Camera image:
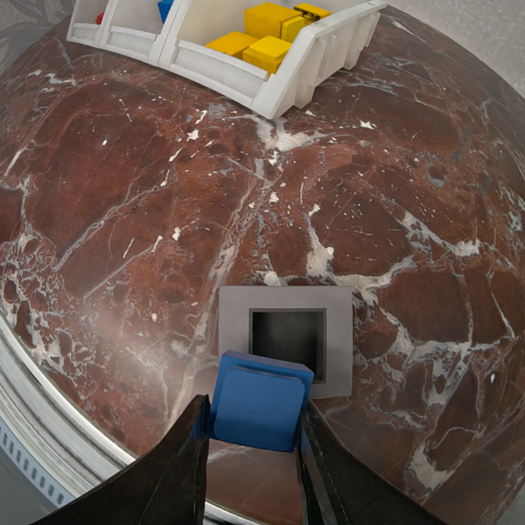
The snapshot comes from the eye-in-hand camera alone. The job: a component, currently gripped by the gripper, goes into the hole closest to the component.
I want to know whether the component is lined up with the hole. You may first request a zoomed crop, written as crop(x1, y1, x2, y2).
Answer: crop(120, 260, 380, 520)
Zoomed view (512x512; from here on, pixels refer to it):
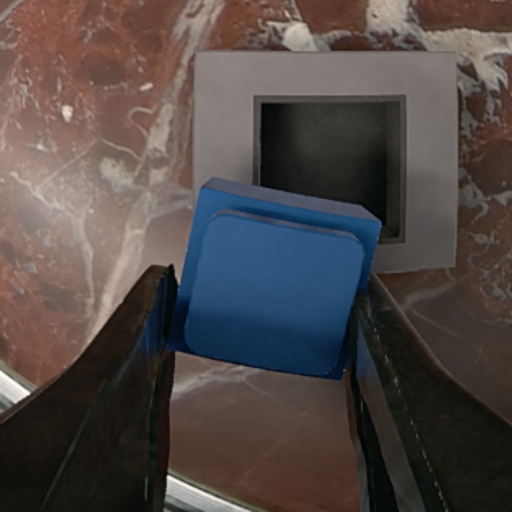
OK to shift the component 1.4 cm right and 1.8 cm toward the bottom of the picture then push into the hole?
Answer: Not yet. That move goes the wrong way. Roll the component 11° counterclockwise, as seen from its back end. Shift the component 1.4 cm right and 1.8 cm toward the top of the picture. Then push it straight in.
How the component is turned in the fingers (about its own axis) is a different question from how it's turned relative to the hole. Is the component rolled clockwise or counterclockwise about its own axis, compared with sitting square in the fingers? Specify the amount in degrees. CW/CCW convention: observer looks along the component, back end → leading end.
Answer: clockwise, 12°
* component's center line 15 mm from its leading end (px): (272, 284)
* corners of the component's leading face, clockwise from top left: (211, 175), (361, 205), (329, 341), (182, 314)
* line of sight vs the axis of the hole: 9°
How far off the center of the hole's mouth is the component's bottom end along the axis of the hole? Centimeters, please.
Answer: Can't tell exactly from nearly end-on: about 0.3 to 1.6 cm. A side view would help.
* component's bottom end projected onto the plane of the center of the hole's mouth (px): (271, 248)
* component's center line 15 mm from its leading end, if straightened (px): (271, 286)
